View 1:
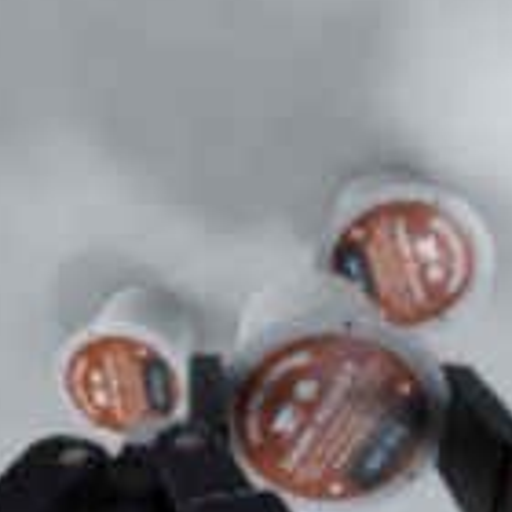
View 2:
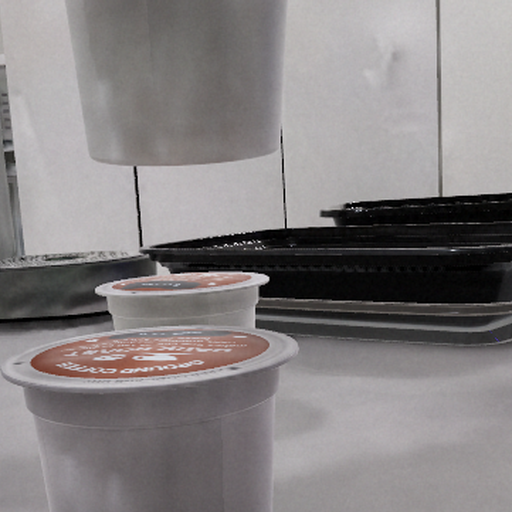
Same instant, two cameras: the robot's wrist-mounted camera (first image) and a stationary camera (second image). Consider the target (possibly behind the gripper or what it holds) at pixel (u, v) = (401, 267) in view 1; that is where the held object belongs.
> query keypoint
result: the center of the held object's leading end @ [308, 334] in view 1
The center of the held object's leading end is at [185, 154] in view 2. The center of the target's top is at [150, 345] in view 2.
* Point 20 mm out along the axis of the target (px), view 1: [407, 297]
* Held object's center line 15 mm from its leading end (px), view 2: [180, 73]
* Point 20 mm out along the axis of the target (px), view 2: [140, 228]
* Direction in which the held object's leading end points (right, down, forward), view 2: [0.05, 0.94, 0.33]
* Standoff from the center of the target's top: 32.6 mm
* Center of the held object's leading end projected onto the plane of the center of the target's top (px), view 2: [196, 319]
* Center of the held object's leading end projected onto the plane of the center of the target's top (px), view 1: [311, 283]
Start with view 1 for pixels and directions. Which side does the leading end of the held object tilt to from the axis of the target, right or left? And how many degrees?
7.4 deg left
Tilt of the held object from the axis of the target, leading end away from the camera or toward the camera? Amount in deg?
4.4 deg away
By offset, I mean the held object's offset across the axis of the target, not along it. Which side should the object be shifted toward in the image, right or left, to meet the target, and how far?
Right, 26.3 mm
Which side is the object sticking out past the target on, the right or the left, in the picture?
left
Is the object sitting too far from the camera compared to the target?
Yes
